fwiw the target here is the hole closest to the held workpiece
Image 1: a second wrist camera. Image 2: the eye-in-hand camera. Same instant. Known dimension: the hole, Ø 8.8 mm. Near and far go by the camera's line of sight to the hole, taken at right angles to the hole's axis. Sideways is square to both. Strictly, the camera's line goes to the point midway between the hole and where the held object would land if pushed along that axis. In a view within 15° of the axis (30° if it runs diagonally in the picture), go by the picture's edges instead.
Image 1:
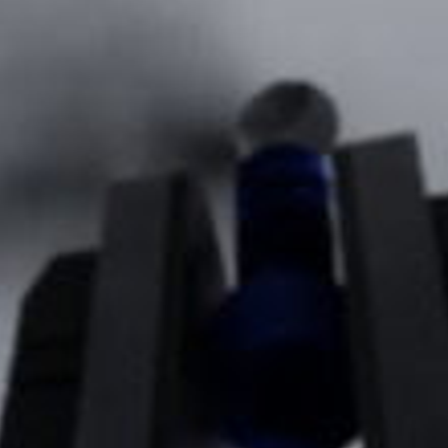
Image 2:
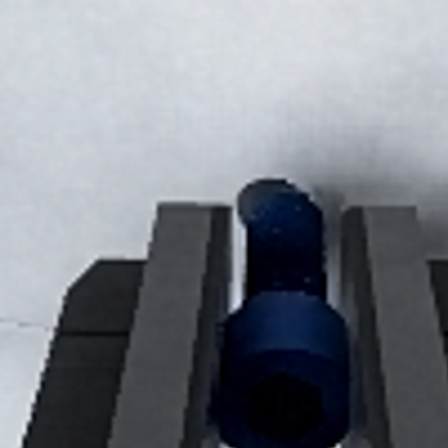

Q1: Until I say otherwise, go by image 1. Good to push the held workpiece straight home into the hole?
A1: Not yet. Swing the held workpiece's tail end 15 deg right and 5 deg toward the camera, pivoting on its leading end. Move the held workpiece 0.3 cm right and 0.2 cm toward the camera. Then guide it straight in.
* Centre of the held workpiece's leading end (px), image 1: (282, 180)
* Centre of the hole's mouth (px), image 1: (287, 130)
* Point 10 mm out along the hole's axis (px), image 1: (314, 176)
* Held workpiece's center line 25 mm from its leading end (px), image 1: (290, 374)
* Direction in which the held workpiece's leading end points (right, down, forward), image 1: [0.02, -0.60, 0.80]
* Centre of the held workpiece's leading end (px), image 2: (286, 222)
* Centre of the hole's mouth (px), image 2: (277, 212)
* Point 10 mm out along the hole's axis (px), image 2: (253, 277)
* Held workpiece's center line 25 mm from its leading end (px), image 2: (284, 383)
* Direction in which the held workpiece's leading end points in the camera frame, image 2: [-0.08, -0.34, 0.94]
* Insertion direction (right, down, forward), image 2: [0.16, -0.46, 0.88]
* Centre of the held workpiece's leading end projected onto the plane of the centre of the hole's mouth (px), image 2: (295, 197)
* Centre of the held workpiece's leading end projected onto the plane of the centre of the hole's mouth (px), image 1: (271, 161)
